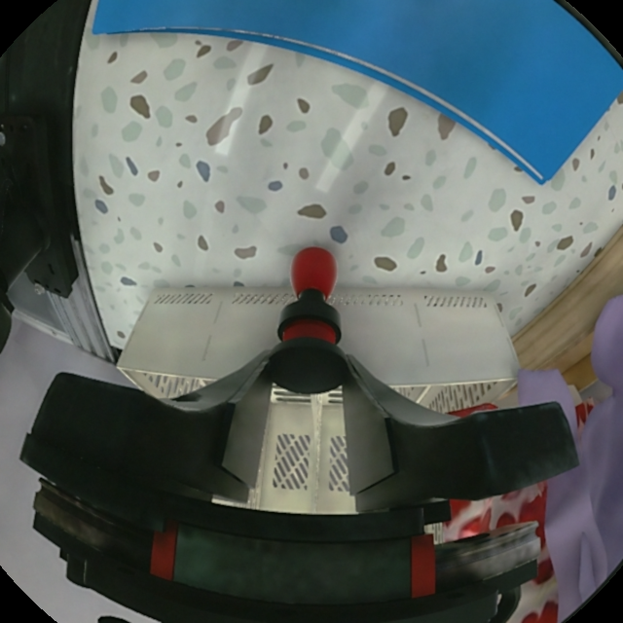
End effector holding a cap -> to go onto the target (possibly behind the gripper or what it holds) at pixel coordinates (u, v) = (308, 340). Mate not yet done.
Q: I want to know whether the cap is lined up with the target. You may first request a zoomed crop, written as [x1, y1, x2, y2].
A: [210, 230, 390, 410]
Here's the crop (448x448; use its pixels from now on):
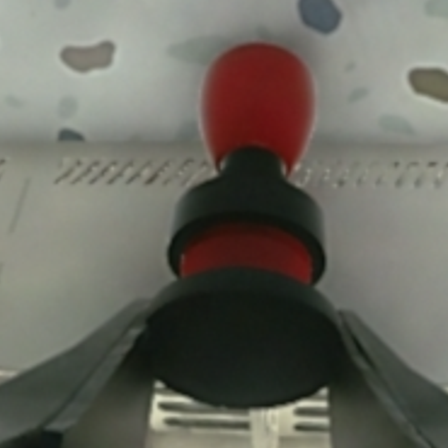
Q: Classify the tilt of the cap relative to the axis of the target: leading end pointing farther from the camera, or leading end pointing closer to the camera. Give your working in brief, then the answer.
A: Leading end at (242,332)
10 mm back along its center line: (240,373)
If it were straight, that would be at (239,376)
The difference has a component of 3.0 px closer to the camera
At about 2.29 px/mm, that's 3.0 / 2.29 = 1.3 mm
Its tail end leans asin(1.3 / 10) = 7° that way, so its leading end points farther from the camera
So: farther
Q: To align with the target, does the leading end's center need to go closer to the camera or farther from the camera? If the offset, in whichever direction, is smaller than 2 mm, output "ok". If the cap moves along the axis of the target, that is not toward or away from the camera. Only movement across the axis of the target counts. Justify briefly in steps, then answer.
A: Leading end at (242,332), target at (245,275)
Gap along the axis ≈ 24.1 mm
Pushed straight on, it lands at (249,238)
Its miss has a component of 37.6 px closer to the camera
Scale that way ≈ 2.57 px/mm
Offset = 37.6 / 2.57 = 14.6 mm
So: farther
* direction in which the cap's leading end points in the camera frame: [0.04, -0.67, 0.75]
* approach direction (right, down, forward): [0.05, -0.76, 0.65]
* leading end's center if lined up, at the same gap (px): (238,365)
